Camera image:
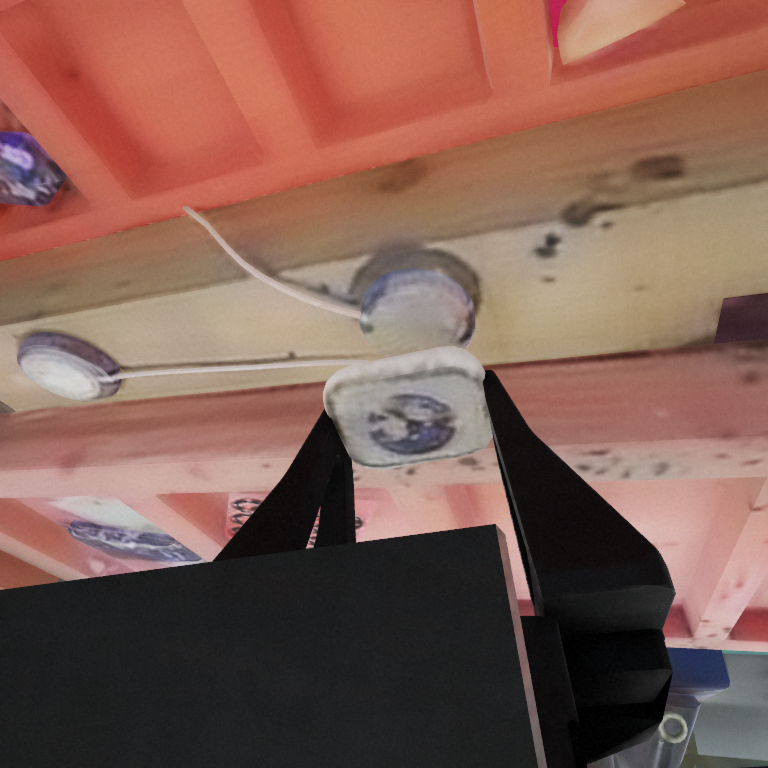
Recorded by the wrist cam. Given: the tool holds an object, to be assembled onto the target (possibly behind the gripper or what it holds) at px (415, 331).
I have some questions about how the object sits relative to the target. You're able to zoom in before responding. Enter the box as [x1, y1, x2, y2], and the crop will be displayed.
[290, 200, 570, 480]
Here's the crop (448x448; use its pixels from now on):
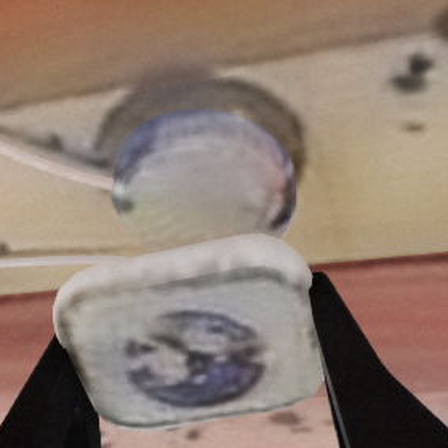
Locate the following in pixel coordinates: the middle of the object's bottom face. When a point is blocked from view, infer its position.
(192, 318)
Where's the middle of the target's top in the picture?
(200, 210)
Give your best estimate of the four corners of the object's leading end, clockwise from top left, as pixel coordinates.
(50, 270), (290, 219), (323, 362), (112, 399)
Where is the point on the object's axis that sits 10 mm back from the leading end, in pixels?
(193, 357)
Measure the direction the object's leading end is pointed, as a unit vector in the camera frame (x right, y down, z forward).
[0.02, -0.68, 0.74]
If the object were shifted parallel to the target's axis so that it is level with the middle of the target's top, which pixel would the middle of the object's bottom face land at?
(200, 241)
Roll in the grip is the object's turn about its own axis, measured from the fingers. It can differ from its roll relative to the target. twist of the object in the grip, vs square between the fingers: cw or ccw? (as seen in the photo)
ccw
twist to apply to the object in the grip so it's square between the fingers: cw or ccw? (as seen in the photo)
cw
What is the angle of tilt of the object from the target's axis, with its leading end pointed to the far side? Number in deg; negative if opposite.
+10
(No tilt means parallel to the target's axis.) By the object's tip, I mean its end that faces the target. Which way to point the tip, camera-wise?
Toward the camera.
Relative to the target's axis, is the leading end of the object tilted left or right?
Left
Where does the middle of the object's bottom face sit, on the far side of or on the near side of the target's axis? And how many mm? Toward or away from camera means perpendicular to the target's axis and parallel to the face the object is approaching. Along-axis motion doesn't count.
9.0 mm to the far side
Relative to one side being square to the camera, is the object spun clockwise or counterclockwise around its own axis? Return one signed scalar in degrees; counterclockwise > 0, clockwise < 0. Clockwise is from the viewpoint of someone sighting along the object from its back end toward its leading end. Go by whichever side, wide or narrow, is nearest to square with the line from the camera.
+13
